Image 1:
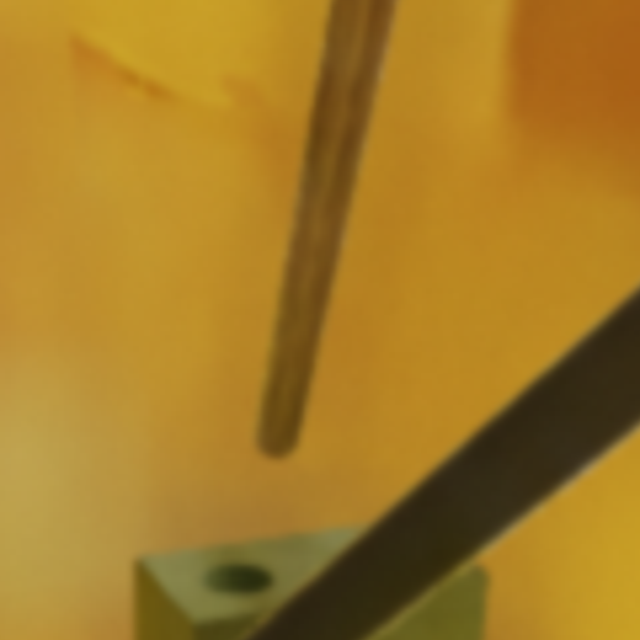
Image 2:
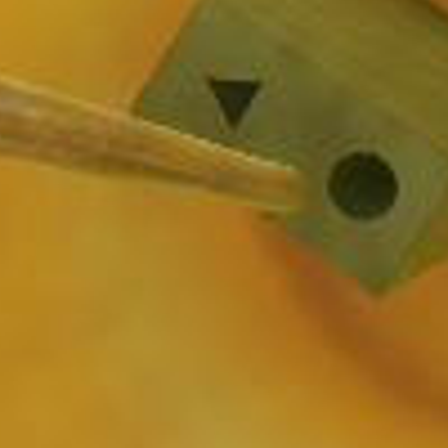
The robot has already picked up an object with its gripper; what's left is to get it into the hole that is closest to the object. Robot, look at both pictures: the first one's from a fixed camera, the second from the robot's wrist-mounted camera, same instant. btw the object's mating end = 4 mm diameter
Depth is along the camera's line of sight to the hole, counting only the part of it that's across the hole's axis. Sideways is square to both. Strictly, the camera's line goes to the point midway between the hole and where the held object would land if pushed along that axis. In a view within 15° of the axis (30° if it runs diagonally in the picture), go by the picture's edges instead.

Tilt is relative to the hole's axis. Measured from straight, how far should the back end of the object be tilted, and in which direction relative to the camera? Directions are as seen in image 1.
10°, away from the camera
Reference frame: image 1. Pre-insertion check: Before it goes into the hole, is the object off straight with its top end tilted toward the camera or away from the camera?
Its top end is tilted 10° toward the camera.
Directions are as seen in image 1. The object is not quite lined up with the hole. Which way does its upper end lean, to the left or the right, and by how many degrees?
To the right, 8°
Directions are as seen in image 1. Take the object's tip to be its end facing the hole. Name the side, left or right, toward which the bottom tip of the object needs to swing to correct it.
right
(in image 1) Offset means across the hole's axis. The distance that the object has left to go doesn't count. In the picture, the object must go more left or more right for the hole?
More left
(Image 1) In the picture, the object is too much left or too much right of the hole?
Too much right
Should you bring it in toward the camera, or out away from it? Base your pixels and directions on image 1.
In toward the camera
